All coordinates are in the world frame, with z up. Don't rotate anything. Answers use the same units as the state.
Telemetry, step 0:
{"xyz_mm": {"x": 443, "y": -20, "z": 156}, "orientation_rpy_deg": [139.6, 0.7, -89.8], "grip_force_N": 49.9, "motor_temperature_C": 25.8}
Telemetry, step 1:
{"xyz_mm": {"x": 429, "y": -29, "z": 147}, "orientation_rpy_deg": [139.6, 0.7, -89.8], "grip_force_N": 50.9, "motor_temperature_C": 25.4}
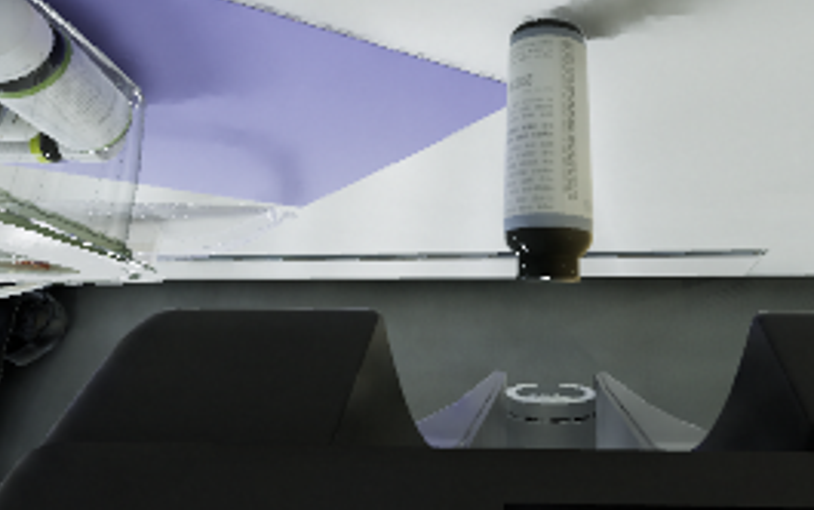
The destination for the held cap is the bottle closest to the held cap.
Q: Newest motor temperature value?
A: 25.4 C
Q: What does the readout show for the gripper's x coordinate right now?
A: 429 mm
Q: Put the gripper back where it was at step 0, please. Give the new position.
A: {"x": 443, "y": -20, "z": 156}
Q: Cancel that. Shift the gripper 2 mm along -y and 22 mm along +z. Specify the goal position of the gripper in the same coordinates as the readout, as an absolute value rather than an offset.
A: {"x": 429, "y": -31, "z": 169}
